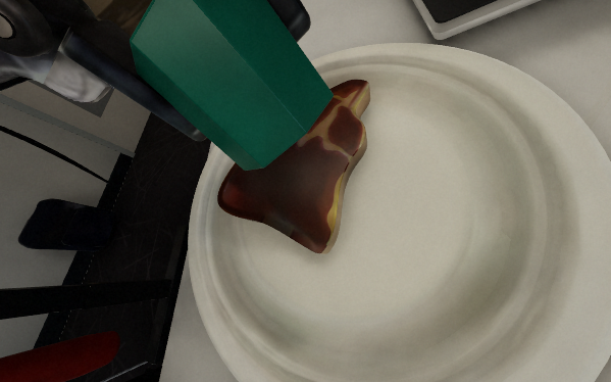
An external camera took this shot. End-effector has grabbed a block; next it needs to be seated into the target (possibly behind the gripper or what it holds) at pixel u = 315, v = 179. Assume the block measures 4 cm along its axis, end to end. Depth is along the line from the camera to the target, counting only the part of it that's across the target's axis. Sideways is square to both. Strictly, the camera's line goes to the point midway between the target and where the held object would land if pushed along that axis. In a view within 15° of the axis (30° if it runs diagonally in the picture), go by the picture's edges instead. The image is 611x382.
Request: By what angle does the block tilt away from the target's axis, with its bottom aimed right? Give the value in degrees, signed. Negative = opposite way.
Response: 3

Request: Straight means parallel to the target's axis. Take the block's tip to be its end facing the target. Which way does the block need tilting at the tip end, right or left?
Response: Left

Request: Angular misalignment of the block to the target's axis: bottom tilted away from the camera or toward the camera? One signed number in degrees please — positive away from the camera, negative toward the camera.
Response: -32

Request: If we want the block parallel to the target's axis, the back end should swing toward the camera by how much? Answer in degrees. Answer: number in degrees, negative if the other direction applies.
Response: 32

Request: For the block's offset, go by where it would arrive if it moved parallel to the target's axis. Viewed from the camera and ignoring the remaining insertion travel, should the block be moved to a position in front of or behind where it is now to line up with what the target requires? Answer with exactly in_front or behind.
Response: in_front

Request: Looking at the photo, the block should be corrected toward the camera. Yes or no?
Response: Yes

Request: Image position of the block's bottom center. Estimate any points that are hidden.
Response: [285, 130]

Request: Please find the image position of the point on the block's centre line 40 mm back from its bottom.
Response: [188, 22]

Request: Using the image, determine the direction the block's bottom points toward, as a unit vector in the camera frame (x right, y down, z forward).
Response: [0.66, 0.64, 0.38]

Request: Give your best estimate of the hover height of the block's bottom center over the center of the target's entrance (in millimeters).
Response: 23.2 mm

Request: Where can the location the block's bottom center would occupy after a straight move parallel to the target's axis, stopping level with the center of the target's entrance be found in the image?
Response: [308, 159]

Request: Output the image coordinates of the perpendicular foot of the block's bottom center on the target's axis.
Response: [292, 153]

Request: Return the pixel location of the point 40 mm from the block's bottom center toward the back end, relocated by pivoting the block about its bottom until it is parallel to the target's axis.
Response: [190, 8]
